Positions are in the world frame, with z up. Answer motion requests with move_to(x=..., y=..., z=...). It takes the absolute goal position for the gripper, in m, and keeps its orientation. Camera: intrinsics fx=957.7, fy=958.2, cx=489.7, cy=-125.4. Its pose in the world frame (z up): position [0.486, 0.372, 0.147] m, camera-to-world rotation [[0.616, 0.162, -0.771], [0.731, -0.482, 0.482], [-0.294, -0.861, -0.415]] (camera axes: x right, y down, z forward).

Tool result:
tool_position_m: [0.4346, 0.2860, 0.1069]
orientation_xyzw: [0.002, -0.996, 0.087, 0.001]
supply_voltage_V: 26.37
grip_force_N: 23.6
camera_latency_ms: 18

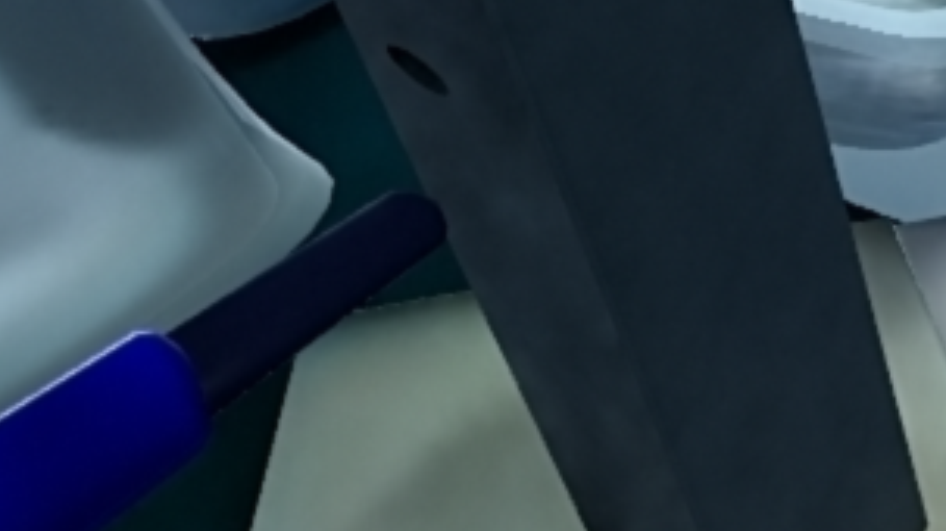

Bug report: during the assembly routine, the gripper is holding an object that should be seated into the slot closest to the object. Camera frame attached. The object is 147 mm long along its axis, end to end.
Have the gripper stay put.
move_to(x=0.4346, y=0.2860, z=0.1069)
